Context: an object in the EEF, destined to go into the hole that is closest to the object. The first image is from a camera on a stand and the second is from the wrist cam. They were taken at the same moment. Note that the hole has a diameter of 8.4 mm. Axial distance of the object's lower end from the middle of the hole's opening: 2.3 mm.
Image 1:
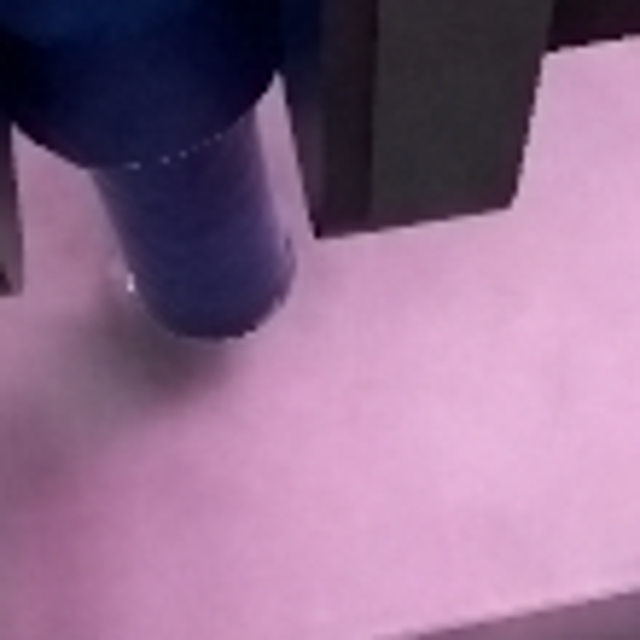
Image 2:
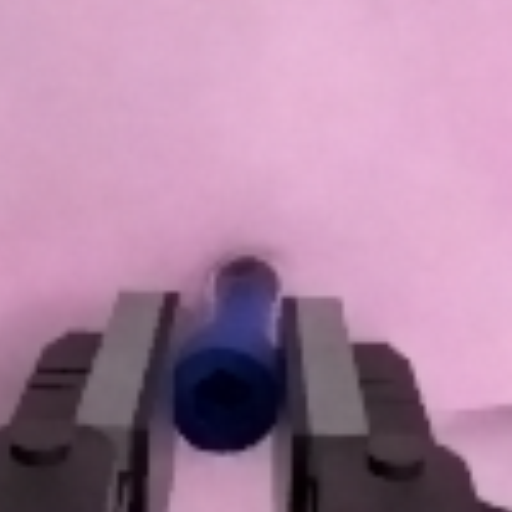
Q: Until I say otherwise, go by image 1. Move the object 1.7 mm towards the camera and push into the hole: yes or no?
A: No. That move goes the wrong way. Swing the object's tail end 13° right, pivoting on its leading end. Shift the object 1.7 mm away from the camera. Then push it straight in.
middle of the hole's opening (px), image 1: x=210, y=264
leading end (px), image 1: x=211, y=274
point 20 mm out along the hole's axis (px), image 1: x=246, y=35
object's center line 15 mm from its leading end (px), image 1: x=157, y=96
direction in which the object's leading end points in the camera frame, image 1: [0.26, 0.37, 0.89]
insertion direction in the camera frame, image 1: [0.04, 0.32, 0.94]
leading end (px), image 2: x=244, y=309
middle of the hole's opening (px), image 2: x=245, y=289
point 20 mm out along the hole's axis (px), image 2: x=267, y=367
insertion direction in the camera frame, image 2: [-0.14, -0.25, 0.96]
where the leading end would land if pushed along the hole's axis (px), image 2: x=242, y=301
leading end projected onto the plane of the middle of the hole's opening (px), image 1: x=208, y=294
